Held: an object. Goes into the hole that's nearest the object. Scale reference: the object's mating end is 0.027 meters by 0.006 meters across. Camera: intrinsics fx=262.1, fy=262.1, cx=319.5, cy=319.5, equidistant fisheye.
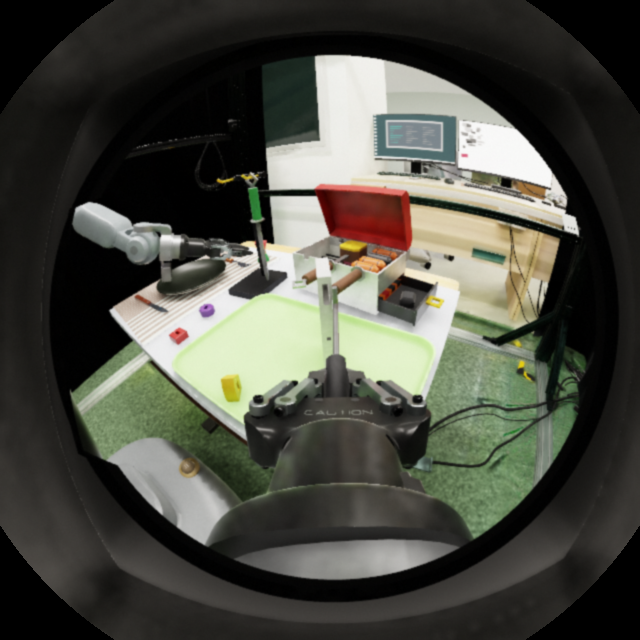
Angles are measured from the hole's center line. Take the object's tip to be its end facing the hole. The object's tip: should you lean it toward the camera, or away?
away
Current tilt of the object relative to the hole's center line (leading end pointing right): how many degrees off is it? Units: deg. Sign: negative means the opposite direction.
5
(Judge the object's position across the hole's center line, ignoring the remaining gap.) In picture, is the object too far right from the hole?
Yes
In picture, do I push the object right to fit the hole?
No
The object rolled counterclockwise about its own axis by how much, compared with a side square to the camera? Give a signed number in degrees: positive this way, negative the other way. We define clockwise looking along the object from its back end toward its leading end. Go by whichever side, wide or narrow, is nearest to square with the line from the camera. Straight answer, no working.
3
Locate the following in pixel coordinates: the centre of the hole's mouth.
(326, 294)
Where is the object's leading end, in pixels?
(335, 295)
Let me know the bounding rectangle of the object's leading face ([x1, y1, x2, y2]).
[331, 285, 338, 304]
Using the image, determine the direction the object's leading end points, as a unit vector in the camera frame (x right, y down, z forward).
[0.04, -0.64, 0.77]
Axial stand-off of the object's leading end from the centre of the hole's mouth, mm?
3.1 mm
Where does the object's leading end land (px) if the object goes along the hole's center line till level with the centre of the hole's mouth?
(334, 294)
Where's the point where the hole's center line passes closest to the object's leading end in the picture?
(326, 296)
